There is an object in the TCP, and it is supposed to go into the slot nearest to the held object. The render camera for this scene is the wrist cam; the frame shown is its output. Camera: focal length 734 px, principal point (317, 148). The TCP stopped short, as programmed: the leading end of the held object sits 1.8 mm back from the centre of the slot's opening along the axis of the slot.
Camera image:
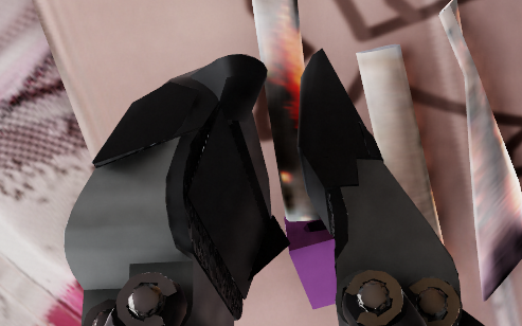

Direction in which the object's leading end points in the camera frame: [0.08, 0.80, 0.60]
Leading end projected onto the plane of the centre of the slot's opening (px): (306, 223)
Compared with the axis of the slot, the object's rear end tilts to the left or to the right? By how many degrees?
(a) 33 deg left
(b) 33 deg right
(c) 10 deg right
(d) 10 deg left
c
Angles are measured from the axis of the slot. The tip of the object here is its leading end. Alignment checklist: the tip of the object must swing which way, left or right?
right
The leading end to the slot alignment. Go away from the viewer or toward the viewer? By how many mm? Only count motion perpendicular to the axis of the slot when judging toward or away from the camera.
2.2 mm toward
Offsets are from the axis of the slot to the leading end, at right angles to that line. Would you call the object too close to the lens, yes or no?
No
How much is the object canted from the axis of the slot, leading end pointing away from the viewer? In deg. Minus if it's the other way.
-3
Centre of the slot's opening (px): (323, 224)
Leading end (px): (304, 218)
